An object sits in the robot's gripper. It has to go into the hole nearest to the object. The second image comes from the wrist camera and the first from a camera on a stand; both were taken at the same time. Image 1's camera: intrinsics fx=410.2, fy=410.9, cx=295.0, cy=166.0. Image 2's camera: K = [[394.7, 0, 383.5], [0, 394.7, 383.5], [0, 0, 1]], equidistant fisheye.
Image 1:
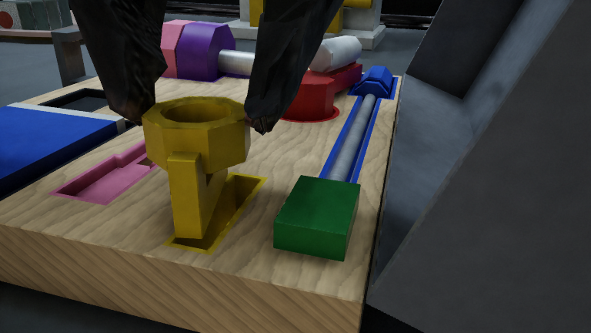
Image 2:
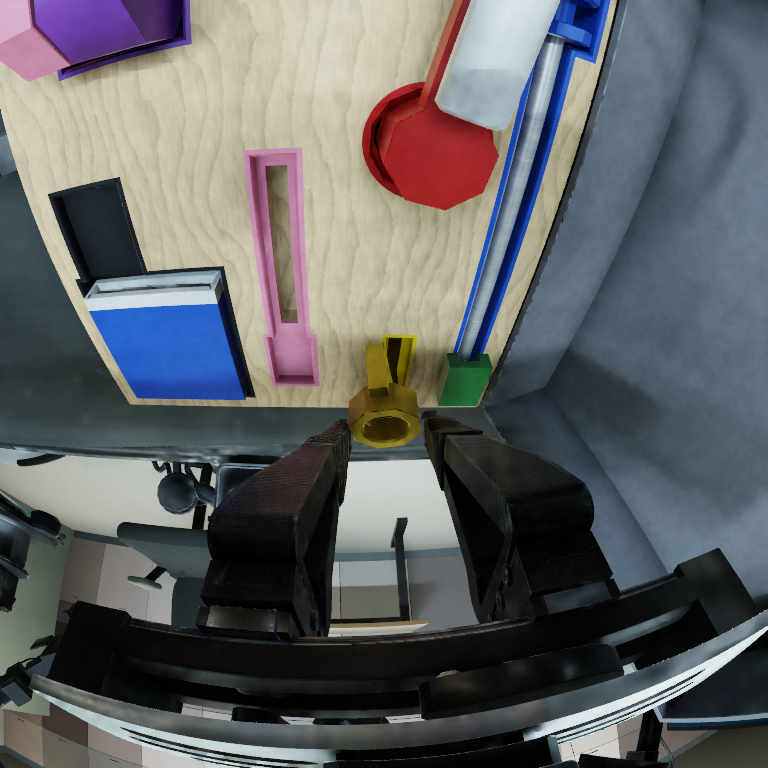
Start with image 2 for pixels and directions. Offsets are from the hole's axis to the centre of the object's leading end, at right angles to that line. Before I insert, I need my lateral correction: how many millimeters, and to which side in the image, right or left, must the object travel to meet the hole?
5.3 mm, right

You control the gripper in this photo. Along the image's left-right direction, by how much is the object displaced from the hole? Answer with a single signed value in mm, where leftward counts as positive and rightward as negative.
+5.3 mm

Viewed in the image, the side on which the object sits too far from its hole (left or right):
Left

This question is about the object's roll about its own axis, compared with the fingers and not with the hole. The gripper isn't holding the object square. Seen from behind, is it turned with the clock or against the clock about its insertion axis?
It's turned against the clock.

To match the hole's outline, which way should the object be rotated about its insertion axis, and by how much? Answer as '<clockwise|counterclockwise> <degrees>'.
clockwise 14
